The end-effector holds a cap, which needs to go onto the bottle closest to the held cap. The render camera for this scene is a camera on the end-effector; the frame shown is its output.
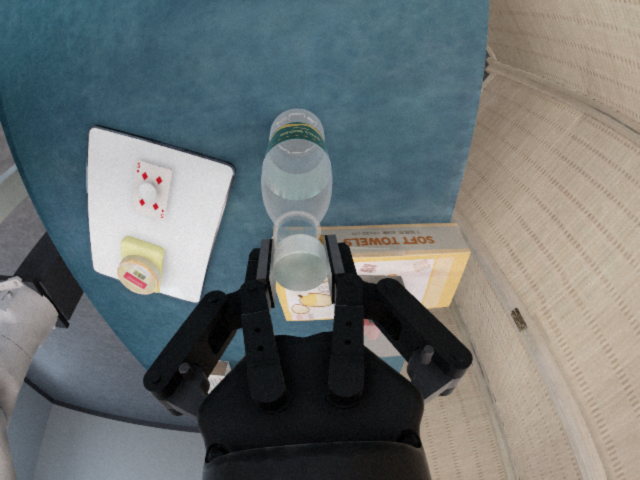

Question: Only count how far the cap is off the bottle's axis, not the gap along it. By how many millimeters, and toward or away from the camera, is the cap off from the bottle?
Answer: 2 mm away from the camera.
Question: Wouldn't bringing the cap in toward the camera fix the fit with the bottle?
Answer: Yes
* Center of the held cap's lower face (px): (300, 254)
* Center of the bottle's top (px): (297, 248)
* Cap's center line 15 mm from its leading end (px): (300, 271)
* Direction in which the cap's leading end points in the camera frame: [-0.07, -0.61, 0.79]
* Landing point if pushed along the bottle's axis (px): (299, 251)
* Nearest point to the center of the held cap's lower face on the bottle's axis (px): (297, 252)
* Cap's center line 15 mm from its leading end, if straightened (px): (300, 272)
